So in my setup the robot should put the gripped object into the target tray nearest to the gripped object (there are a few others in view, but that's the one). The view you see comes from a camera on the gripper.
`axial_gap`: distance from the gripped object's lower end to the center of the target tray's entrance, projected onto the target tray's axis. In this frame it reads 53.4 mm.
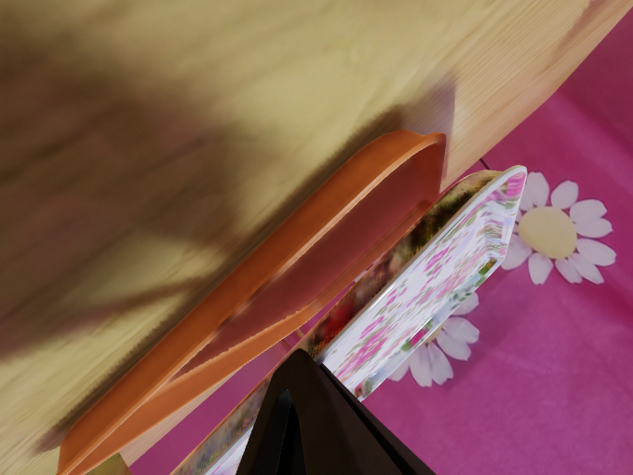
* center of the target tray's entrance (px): [335, 281]
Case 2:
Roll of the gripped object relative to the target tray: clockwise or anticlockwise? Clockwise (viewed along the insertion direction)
clockwise
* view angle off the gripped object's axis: 81°
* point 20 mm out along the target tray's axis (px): [351, 301]
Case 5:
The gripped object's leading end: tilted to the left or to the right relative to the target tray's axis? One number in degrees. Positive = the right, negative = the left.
0
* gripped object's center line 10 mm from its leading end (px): [399, 337]
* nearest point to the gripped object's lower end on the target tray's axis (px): [379, 336]
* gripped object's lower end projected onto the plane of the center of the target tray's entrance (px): [345, 272]
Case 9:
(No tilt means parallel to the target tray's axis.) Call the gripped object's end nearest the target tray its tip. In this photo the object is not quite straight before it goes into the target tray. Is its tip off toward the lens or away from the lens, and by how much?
Away from the lens, 15°
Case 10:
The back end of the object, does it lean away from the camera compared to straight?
No
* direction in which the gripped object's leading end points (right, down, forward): [-0.62, -0.63, 0.46]
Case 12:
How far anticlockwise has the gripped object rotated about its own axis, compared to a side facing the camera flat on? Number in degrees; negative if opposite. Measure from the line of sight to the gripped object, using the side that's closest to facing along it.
14
